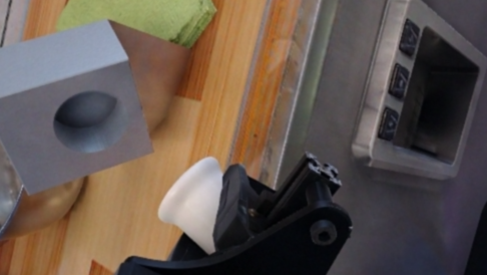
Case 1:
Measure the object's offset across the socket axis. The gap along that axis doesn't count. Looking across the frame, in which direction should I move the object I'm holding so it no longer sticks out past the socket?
To the left.
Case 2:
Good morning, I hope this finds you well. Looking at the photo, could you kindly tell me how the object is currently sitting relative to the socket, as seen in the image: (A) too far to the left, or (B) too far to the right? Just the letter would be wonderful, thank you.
B
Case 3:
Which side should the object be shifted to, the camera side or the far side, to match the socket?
The camera side, 6 mm.
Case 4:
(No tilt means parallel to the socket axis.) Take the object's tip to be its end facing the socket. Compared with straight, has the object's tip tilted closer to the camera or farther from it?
Closer to the camera.
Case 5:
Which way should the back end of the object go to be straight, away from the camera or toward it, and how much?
Toward the camera, 28 degrees.
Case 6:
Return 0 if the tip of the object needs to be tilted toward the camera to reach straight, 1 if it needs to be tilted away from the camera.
1
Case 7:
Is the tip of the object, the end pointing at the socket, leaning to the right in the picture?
No
